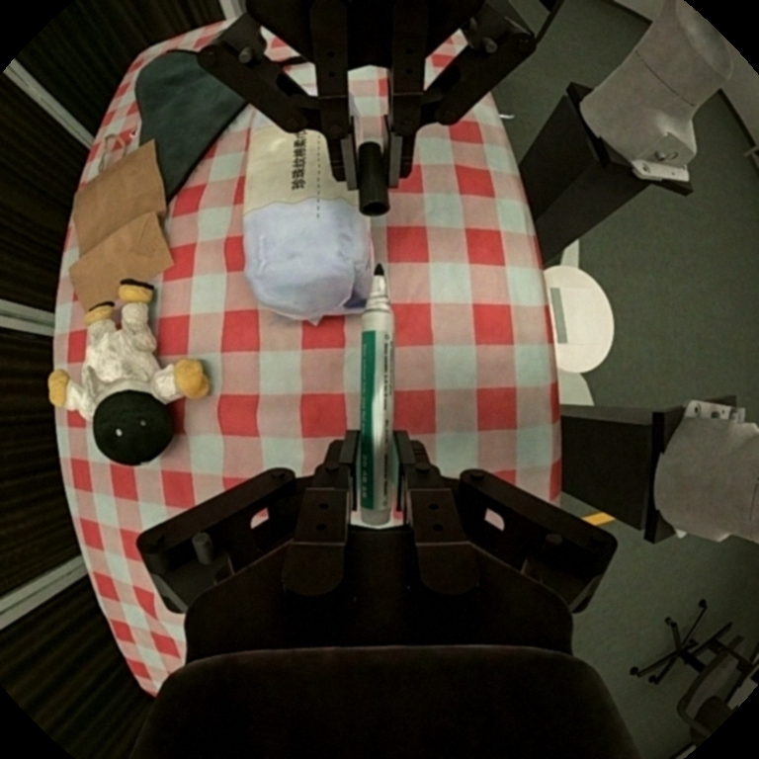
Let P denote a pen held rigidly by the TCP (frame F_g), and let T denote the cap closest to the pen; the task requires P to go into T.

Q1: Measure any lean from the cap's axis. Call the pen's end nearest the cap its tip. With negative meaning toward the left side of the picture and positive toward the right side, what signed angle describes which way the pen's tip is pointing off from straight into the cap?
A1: +5°
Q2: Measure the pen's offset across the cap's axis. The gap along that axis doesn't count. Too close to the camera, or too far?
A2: Too far.
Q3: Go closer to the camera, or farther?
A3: Closer.
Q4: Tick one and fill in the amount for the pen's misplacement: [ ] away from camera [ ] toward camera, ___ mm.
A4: Away from camera, 3.0 mm
